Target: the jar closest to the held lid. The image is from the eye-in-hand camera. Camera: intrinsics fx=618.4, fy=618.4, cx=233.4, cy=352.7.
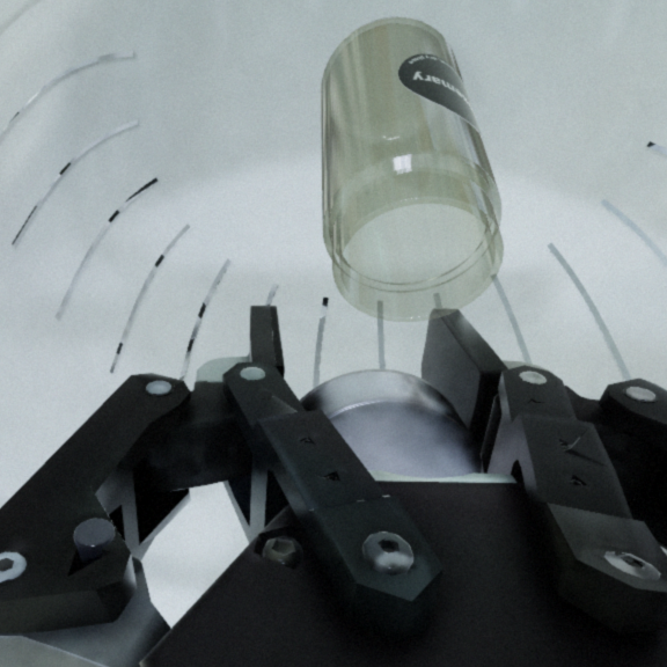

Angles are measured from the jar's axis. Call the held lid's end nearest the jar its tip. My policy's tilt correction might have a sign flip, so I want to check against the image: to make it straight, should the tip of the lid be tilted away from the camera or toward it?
The tip should be tilted toward the camera.

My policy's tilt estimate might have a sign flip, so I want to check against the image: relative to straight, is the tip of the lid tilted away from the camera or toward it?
The tip is tilted away from the camera.

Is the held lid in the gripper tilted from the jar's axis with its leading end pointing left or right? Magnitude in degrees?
Left, 11°

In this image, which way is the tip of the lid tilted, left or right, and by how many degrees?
Left, 11 degrees

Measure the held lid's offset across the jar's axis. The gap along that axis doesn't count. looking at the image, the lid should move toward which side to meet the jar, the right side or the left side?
the right side

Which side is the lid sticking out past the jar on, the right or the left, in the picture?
left

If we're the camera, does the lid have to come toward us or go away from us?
toward us

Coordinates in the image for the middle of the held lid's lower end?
(367, 453)

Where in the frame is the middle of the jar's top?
(415, 266)

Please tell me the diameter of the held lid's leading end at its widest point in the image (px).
192 px

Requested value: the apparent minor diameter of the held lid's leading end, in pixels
158 px

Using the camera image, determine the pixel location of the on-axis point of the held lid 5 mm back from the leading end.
(372, 465)

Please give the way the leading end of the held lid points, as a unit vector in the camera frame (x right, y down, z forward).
[-0.01, -0.41, 0.91]

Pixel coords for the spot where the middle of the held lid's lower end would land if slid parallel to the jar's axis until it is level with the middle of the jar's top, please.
(361, 346)

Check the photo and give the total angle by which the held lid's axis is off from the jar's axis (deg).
26°
